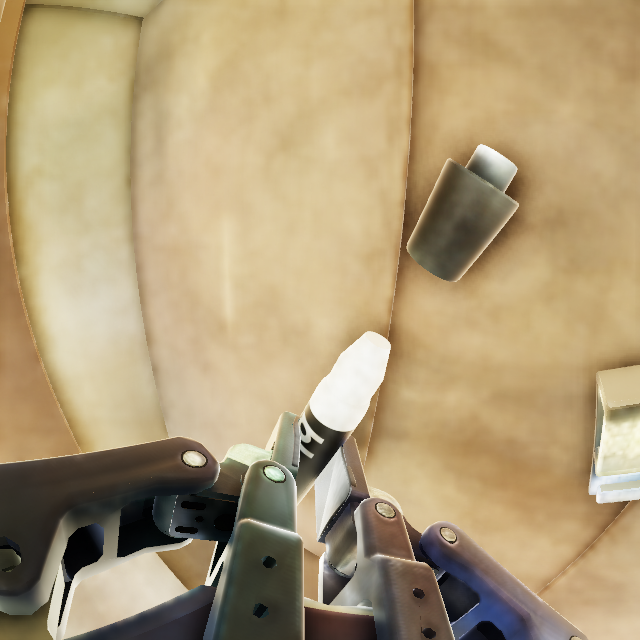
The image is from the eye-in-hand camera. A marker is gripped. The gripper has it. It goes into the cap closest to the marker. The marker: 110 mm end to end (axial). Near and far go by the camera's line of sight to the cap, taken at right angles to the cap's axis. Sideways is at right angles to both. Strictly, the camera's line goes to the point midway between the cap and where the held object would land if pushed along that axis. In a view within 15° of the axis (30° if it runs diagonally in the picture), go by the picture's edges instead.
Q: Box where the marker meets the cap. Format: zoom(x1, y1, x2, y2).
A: zoom(230, 210, 510, 490)
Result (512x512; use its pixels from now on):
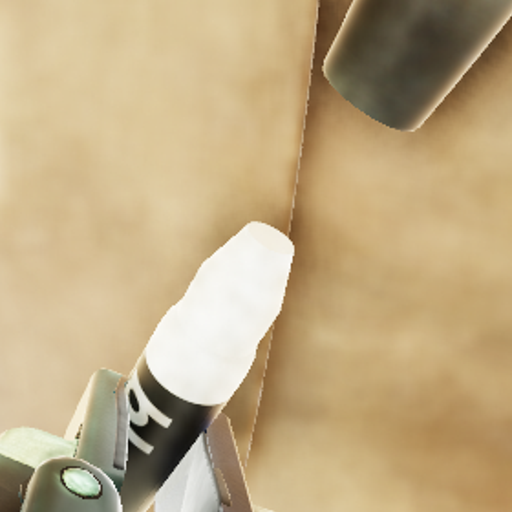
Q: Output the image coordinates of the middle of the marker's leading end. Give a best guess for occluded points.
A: [271, 237]
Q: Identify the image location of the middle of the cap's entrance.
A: [371, 94]
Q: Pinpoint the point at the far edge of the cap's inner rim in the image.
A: [379, 82]
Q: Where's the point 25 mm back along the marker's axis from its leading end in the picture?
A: [200, 353]
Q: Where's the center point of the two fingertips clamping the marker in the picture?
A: [146, 428]
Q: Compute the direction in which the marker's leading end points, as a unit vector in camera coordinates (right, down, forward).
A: [0.40, -0.81, -0.42]
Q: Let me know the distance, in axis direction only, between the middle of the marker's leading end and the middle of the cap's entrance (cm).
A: 2.7
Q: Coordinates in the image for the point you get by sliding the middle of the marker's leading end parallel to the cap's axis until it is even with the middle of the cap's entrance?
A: [367, 96]
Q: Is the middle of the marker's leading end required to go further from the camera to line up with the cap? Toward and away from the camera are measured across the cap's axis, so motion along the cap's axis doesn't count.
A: Yes
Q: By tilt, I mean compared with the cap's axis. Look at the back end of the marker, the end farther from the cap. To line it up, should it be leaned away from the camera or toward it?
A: Away
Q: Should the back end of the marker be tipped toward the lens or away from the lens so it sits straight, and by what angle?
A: Away from the lens, 9.9°
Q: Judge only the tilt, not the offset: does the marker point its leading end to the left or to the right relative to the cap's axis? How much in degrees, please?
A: 4.1 degrees left
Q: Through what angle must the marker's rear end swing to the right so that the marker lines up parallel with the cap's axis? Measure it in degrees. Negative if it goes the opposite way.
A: -4.1
